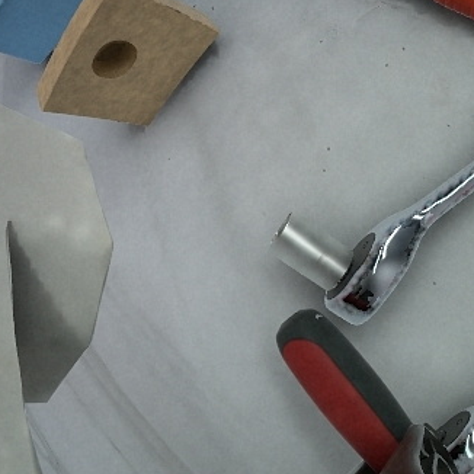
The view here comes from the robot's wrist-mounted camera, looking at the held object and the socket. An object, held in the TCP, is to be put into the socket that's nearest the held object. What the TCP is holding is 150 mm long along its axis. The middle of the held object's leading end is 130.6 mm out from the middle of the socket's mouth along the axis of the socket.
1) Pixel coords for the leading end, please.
[291, 317]
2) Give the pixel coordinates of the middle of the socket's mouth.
[114, 59]
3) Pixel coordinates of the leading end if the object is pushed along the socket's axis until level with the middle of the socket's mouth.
[128, 51]
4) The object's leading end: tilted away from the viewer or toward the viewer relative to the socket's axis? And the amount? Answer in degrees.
toward, 1°
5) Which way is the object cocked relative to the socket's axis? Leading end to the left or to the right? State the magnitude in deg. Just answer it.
left, 1°
